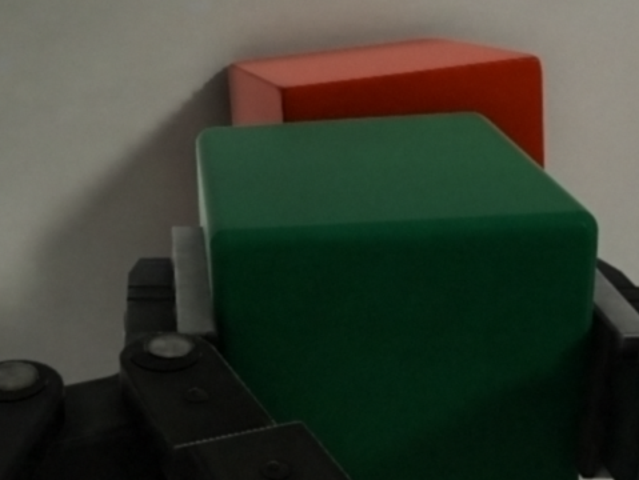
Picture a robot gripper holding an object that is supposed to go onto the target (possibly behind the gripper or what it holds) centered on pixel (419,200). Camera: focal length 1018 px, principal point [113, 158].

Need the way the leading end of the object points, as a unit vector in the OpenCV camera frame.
[0.05, -0.31, 0.95]
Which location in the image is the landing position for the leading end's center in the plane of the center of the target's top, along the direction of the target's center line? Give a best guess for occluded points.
[328, 242]
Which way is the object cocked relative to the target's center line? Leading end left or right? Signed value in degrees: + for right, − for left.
7
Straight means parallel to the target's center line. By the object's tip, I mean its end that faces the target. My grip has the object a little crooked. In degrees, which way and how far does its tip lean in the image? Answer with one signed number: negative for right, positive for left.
-7°
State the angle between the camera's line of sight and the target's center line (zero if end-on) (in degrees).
25°
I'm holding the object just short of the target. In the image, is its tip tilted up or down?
Up
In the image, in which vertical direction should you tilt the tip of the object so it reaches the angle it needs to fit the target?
Down
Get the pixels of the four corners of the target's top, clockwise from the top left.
[280, 86], [544, 55], [550, 307], [299, 341]
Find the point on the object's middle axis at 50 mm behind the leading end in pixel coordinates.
[399, 401]
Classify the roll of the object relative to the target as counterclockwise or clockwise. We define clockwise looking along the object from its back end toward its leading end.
Clockwise
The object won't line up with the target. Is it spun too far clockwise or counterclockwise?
It's spun 2° too far clockwise.
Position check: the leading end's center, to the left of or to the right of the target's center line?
Left
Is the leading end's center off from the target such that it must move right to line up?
Yes
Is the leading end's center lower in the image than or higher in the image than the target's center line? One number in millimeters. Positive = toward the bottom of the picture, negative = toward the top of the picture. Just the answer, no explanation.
7.6
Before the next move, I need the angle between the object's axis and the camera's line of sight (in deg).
25°
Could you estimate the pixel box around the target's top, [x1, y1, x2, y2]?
[280, 55, 550, 341]
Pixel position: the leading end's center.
[338, 251]
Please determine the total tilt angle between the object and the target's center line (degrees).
10°
